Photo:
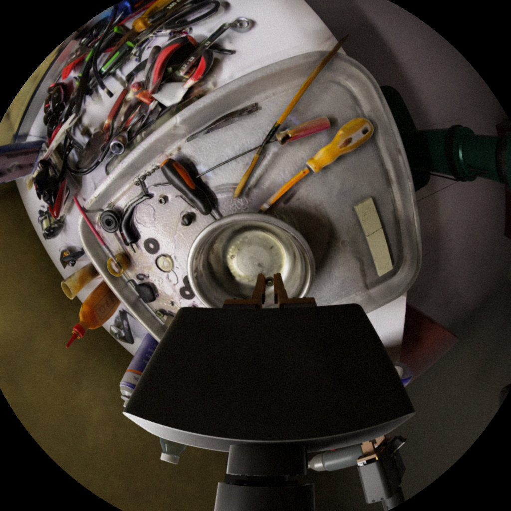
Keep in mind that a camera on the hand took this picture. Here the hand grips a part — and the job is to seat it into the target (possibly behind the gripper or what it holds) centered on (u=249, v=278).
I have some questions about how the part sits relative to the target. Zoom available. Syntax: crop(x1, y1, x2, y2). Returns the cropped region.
crop(100, 130, 380, 410)
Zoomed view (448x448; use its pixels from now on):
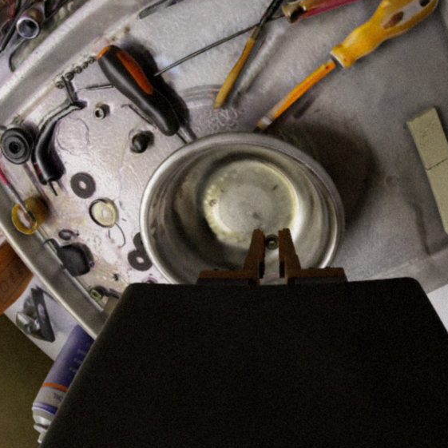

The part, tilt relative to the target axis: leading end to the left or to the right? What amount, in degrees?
Can't tell exactly from this view: somewhere between 3.0° left and 26.0° right. I'd look again from closer, or from another side.

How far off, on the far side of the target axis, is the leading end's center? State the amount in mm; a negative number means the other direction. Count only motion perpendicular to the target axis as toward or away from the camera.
-1

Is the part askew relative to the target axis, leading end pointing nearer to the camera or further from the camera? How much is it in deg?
Can't tell exactly from this view: somewhere between 7.0° nearer and 22.0° further. I'd look again from closer, or from another side.

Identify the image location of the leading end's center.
[271, 240]

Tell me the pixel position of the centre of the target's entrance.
[240, 237]

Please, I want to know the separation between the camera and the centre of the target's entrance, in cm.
21.2 cm

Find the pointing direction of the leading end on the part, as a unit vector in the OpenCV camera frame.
[0.06, -0.42, 0.90]

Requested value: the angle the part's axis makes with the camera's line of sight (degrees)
32.2

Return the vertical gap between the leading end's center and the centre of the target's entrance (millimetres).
3

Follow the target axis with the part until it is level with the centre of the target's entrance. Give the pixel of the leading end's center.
[271, 238]

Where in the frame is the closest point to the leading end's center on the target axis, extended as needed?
[239, 240]
